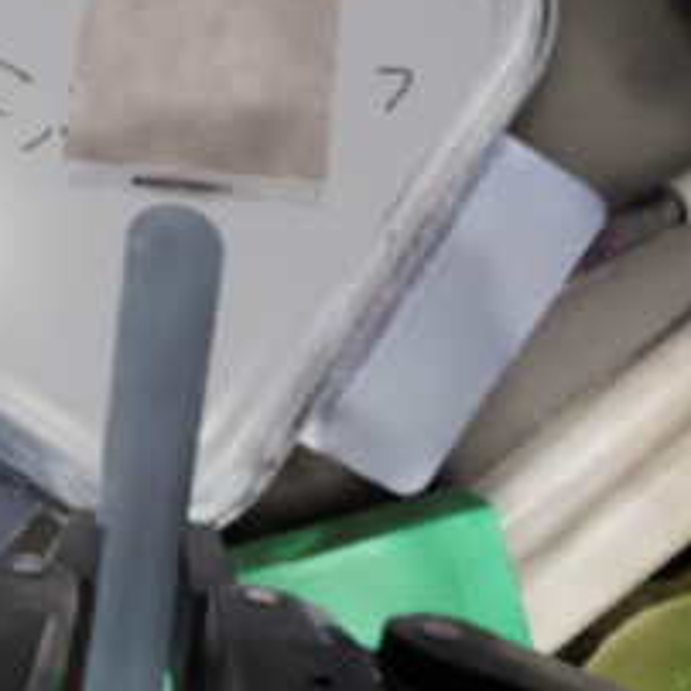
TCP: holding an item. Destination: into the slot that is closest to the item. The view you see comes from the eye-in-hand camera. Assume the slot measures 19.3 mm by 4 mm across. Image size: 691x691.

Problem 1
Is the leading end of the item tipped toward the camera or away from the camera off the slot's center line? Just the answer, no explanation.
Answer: away
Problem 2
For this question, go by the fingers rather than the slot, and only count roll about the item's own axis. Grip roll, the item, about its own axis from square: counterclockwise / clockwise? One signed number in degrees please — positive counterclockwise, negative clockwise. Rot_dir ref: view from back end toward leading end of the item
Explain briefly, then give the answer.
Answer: Across its leading end, its midline runs from (152, 200) to (206, 212)
Square in the fingers, that would run from (151, 203) to (207, 210)
So it's rolled about 14° clockwise
Final answer: -14
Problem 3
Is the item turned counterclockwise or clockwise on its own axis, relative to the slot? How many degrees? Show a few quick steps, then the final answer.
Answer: Across its leading end, its midline runs from (152, 200) to (206, 212)
Matched to the slot, that would run from (151, 204) to (208, 209)
So it's rolled about 18° clockwise
Final answer: clockwise, 18 degrees
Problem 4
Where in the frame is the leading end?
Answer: (179, 206)
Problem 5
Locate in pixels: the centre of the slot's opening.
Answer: (182, 185)
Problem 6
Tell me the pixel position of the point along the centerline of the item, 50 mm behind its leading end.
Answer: (149, 476)
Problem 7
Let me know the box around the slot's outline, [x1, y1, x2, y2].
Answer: [130, 176, 234, 194]
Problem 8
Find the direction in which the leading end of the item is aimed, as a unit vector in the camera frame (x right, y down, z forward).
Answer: [0.11, -0.95, 0.29]
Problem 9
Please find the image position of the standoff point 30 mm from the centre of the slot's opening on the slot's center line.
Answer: (163, 341)
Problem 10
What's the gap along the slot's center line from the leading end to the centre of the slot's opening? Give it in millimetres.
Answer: 4.2 mm
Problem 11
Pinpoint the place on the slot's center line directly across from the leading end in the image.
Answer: (179, 205)
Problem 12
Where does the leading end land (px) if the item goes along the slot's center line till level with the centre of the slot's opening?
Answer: (182, 185)
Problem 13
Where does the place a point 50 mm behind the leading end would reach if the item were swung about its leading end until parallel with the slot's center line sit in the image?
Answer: (147, 477)
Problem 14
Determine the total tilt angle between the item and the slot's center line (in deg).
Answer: 5 degrees
